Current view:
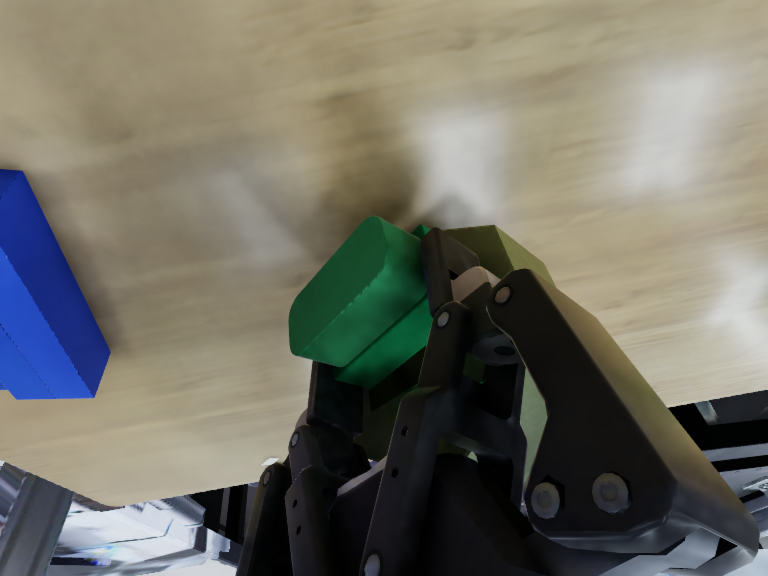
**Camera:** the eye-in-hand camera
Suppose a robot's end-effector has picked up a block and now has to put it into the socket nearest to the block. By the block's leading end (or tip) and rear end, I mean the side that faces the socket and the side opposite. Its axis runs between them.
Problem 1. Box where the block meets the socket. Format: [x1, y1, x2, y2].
[280, 190, 570, 480]
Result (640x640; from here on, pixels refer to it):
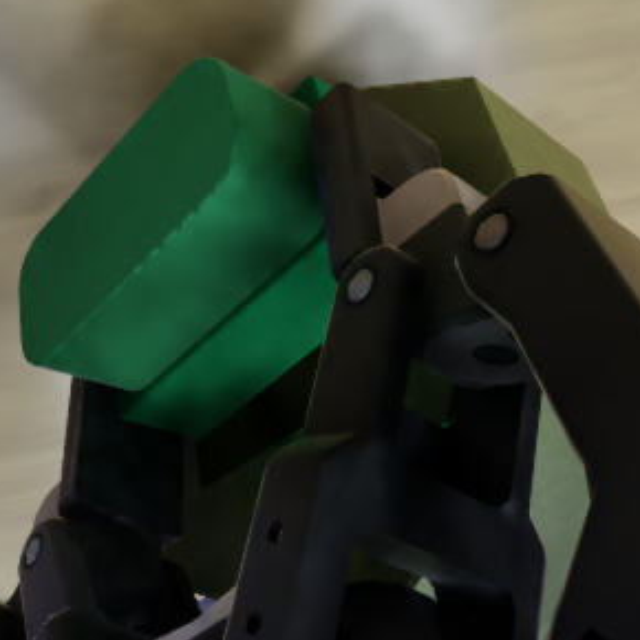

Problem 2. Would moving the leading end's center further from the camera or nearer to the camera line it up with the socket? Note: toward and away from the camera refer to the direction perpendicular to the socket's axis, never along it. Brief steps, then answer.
Leading end at (289, 282), socket at (306, 335)
Gap along the axis ≈ 5.5 mm
Pushed straight in, it lands at (310, 293)
Its miss has a component of 14.6 px further from the camera
Scale that way ≈ 3.52 px/mm
Offset = 14.6 / 3.52 = 4.1 mm
Answer: Nearer

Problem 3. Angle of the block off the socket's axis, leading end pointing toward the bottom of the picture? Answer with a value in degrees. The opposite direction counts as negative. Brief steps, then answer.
Leading end at (289, 282)
30 mm back along its center line: (158, 233)
If it were straight, that would be at (163, 220)
The difference has a component of 13.4 px toward the bottom of the picture
At about 6.0 px/mm, that's 13.4 / 6.0 = 2.2 mm
Its rear end leans asin(2.2 / 30) = 4° that way, so its leading end points toward the top of the picture
Answer: -4

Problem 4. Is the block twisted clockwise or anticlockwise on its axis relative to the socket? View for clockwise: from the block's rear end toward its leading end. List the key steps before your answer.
Across its leading end, its midline runs from (187, 371) to (413, 176)
Matched to the socket, that would run from (186, 366) to (415, 181)
So it's rolled about 2° anticlockwise
Answer: Anticlockwise
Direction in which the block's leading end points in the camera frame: [0.76, 0.31, 0.56]
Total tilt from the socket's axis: 4°
